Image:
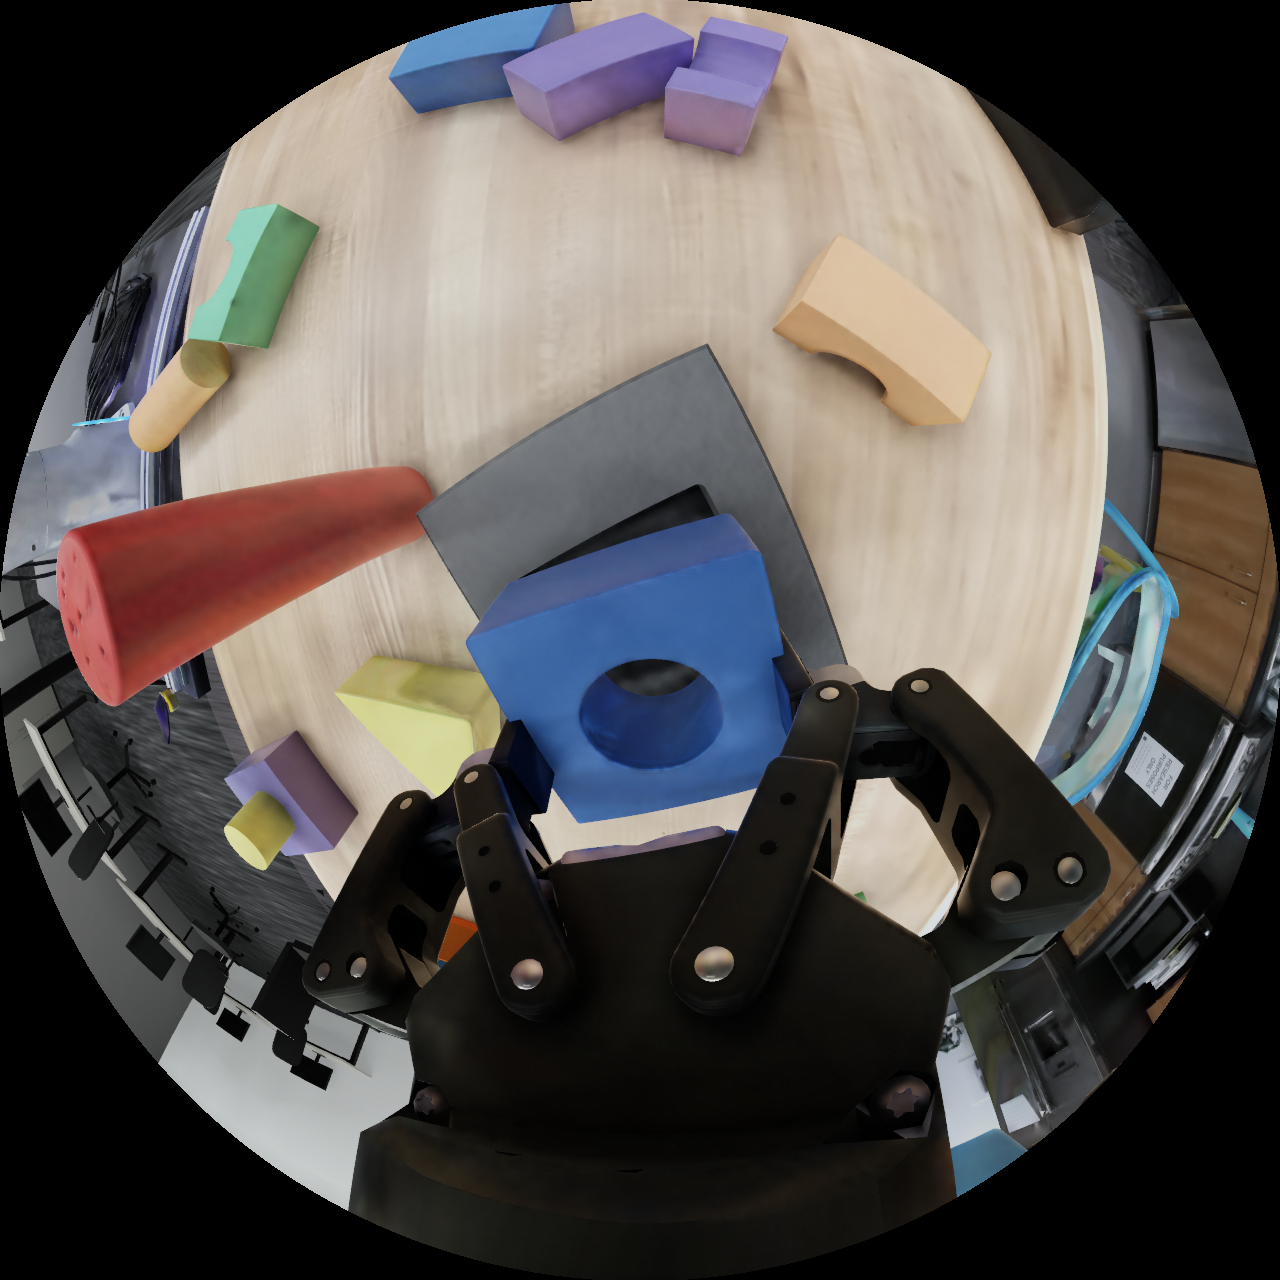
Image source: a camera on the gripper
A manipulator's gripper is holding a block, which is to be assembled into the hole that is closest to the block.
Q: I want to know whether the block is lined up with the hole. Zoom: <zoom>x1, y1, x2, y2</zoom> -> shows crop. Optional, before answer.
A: <zoom>490, 270, 1020, 800</zoom>
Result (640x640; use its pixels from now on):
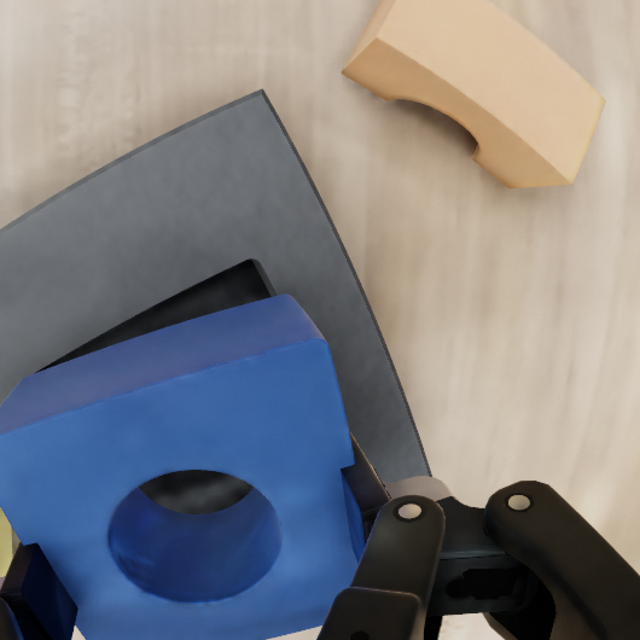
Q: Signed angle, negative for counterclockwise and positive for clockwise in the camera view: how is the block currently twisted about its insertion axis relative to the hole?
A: 9°
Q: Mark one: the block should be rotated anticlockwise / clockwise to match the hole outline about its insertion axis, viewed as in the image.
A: anticlockwise
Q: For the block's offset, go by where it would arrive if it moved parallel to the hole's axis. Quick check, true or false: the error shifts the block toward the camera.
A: False
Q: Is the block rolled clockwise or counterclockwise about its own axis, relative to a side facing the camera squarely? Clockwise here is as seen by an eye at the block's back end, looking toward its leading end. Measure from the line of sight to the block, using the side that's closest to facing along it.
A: Counterclockwise
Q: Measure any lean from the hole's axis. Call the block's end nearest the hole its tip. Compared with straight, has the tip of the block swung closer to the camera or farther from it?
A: closer
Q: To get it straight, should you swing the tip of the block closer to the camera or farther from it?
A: farther
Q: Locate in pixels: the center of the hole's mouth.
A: (194, 438)
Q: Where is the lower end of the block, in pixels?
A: (194, 457)
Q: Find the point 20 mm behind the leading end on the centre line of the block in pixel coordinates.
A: (194, 498)
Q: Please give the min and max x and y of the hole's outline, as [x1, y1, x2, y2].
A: [13, 253, 363, 585]
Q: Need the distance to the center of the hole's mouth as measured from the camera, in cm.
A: 15.8 cm
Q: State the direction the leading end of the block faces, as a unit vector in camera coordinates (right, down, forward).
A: [0.02, -0.49, 0.87]
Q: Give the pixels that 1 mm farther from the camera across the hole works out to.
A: 3.2
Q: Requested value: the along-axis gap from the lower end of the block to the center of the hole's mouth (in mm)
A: 10
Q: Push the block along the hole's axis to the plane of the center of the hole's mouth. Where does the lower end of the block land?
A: (194, 444)
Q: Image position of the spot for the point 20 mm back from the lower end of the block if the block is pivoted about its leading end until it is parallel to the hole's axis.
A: (194, 489)
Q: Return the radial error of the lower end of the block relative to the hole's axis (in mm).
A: 2
